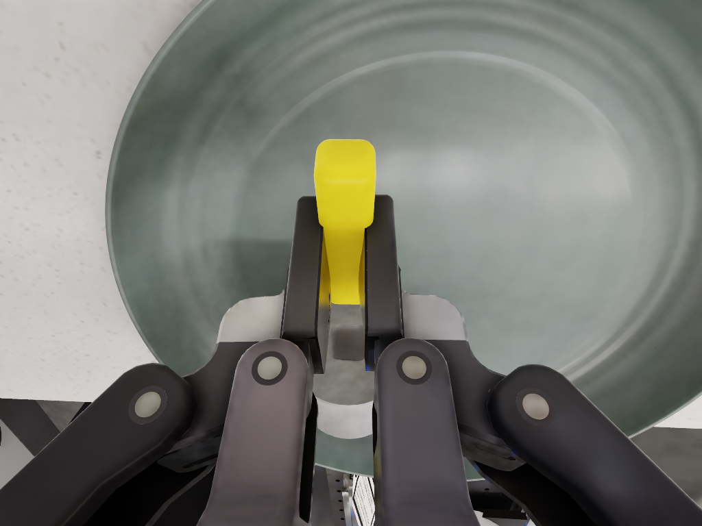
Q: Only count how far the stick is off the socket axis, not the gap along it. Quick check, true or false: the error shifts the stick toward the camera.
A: False

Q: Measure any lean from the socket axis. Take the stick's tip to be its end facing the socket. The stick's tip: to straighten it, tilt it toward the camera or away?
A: Toward, by 4°.
